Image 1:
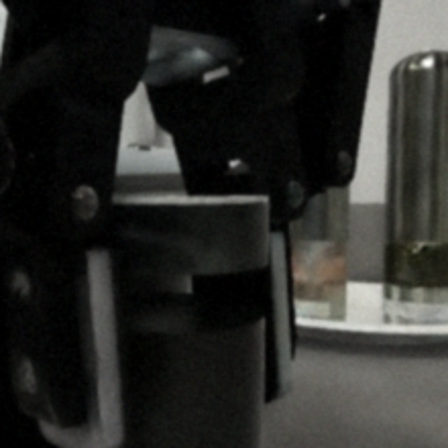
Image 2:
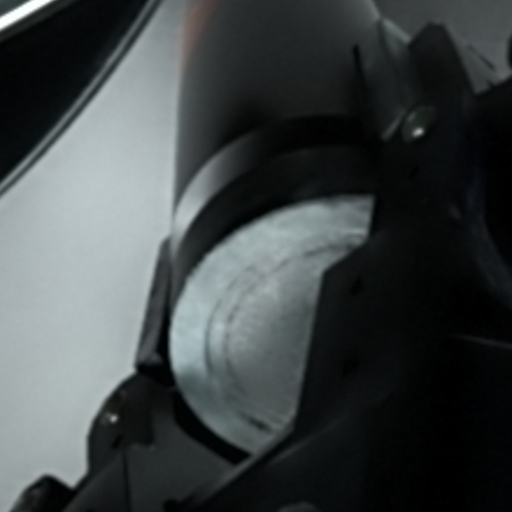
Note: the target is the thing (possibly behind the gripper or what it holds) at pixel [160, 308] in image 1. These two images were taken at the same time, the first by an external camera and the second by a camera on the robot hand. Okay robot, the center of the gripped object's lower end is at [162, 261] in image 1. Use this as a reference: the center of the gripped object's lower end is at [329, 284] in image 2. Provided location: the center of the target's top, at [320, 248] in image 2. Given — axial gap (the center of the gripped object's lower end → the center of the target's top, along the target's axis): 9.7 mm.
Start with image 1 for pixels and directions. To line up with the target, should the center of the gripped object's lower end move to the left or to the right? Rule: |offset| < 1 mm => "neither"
neither

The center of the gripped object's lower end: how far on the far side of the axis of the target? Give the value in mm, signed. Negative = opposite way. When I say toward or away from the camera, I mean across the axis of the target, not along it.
0
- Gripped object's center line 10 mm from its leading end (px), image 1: [162, 211]
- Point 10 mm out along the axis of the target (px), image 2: [328, 289]
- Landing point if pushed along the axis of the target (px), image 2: [321, 245]
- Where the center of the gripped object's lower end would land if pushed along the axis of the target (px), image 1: [161, 308]

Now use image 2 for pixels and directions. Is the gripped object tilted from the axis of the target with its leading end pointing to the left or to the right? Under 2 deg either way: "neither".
neither

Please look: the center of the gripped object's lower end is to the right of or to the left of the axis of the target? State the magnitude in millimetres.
0 mm
